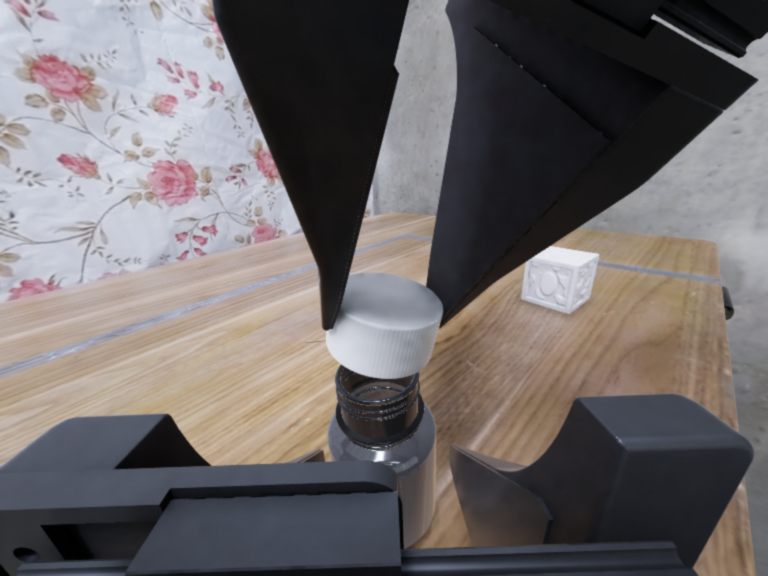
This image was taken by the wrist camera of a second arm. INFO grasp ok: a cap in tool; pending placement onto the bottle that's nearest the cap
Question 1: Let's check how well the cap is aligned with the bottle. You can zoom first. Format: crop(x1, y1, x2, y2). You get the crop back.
crop(260, 250, 490, 480)
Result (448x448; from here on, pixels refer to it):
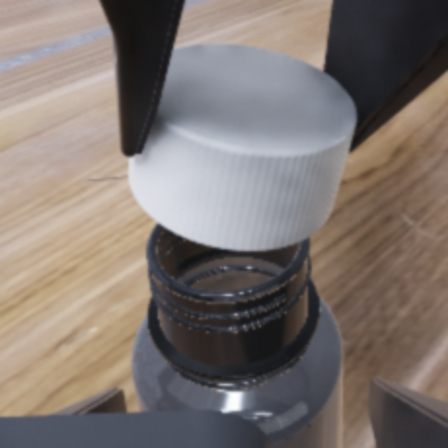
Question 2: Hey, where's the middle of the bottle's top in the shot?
(227, 236)
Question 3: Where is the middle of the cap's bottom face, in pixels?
(232, 177)
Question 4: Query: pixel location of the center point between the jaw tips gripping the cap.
(232, 125)
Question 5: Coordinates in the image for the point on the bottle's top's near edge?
(231, 297)
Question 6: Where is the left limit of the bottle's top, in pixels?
(145, 244)
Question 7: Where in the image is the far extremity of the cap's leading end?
(228, 123)
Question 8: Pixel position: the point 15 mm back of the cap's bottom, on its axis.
(245, 106)
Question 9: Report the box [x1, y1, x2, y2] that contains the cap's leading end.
[127, 122, 333, 252]
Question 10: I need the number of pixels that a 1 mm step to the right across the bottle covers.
4.9
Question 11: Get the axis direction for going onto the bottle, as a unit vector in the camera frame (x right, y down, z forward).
[0.06, 0.92, 0.39]
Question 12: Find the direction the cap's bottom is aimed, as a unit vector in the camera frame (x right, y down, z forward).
[-0.15, 0.89, 0.44]
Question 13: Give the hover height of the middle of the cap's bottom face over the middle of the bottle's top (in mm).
17.8 mm
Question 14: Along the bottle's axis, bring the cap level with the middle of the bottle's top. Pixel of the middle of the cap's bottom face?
(238, 255)
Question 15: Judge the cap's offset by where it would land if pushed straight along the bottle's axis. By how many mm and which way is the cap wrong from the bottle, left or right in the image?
1.8 mm right
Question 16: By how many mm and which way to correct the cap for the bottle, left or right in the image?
1.8 mm left
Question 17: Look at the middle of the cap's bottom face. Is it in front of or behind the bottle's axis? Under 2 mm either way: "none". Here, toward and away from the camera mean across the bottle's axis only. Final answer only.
in front
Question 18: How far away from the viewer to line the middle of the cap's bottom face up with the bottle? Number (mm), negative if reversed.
6.1
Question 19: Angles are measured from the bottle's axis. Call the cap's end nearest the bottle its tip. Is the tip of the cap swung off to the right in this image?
No.
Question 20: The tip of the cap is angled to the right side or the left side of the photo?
It is angled to the left side.
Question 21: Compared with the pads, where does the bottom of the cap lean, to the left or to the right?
right
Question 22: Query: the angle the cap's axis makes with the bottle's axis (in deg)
13°
